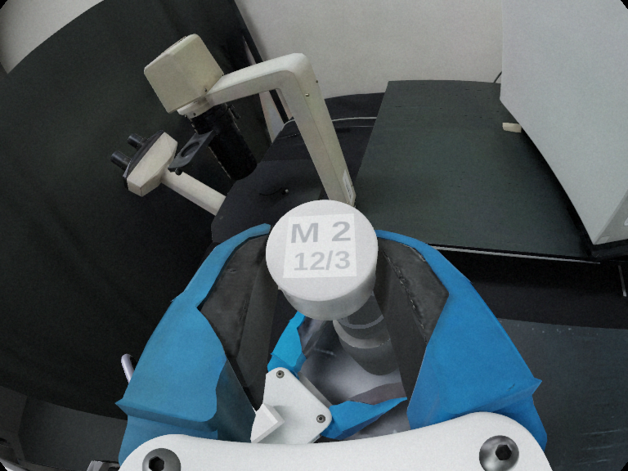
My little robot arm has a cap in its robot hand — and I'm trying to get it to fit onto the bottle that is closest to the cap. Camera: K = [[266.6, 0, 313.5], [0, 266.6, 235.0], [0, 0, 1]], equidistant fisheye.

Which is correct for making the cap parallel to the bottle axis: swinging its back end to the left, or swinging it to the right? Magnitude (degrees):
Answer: 5.9° left
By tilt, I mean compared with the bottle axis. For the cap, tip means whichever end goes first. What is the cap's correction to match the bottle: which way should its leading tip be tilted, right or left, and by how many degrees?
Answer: Right, 5.9 degrees
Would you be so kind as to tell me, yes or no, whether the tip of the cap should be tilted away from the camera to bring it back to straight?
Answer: No
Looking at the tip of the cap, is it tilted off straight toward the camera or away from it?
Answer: Away
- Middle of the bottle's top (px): (360, 298)
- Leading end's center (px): (327, 273)
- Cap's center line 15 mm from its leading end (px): (324, 259)
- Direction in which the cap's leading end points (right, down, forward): [0.15, 0.50, 0.86]
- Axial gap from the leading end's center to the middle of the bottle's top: 37 mm
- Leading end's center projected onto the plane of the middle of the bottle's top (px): (344, 303)
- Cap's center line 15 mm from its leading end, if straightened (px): (318, 255)
